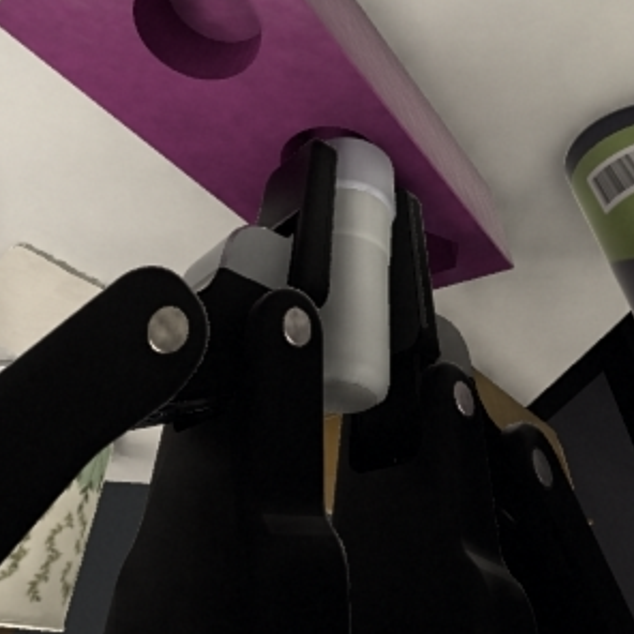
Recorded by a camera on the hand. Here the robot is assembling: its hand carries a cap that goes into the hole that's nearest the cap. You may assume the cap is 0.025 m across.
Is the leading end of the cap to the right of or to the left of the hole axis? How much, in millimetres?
right, 4 mm
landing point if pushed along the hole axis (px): (346, 162)
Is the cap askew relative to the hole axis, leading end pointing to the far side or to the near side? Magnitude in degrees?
near side, 1°
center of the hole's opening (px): (330, 164)
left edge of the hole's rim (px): (279, 160)
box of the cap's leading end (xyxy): [300, 136, 392, 198]
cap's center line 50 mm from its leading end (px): (334, 388)
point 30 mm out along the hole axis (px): (321, 266)
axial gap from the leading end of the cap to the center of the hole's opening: 3 mm
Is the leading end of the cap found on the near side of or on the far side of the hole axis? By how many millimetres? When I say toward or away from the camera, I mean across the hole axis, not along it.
near side, 1 mm
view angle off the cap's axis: 49°
